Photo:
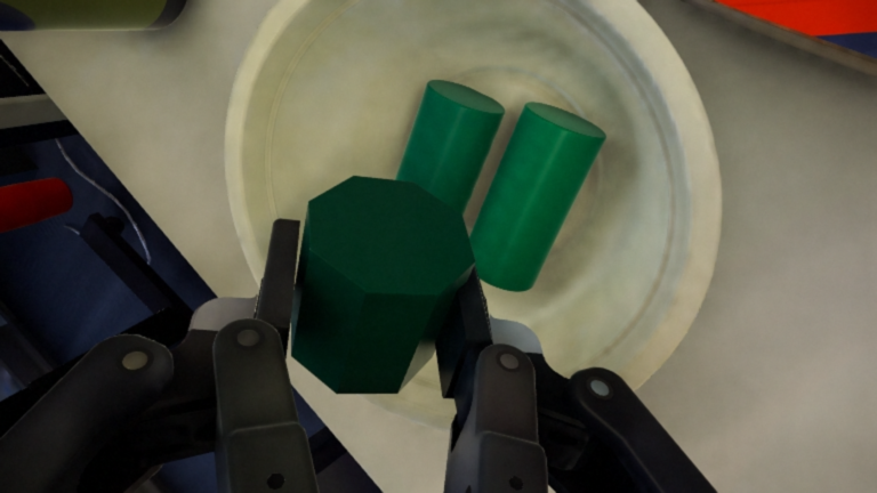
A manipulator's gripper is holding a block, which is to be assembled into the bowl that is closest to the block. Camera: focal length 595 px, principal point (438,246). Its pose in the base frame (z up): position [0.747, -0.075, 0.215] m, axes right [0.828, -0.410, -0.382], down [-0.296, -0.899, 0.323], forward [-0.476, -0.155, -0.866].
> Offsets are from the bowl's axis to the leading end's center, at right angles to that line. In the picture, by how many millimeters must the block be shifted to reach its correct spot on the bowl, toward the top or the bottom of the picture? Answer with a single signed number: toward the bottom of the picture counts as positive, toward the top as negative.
-5.6 mm

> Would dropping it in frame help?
No

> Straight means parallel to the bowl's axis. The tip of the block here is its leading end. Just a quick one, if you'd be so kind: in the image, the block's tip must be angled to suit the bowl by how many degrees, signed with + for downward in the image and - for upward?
+10.7°

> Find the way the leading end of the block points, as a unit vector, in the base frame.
[0.26, 0.08, -0.96]

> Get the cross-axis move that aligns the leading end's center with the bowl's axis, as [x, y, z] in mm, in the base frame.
[-0.1, 6.3, 0.0]

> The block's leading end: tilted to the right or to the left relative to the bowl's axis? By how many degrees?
11.6 deg right

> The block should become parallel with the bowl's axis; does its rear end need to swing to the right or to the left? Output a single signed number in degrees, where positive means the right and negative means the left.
11.6

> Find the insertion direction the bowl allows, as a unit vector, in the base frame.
[0.00, 0.00, -1.00]

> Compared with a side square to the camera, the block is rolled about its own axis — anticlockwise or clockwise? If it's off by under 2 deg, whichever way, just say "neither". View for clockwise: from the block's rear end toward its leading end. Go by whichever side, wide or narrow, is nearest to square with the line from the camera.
Anticlockwise
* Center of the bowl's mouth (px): (433,214)
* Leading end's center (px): (418,251)
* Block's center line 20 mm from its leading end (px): (373,288)
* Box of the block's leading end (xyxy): [378, 178, 468, 316]
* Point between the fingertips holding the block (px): (368,257)
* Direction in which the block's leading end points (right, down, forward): [0.55, -0.46, 0.70]
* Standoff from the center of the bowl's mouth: 16.8 mm
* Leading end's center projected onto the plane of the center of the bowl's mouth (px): (442,233)
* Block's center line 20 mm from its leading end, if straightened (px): (385,278)
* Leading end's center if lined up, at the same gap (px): (409,231)
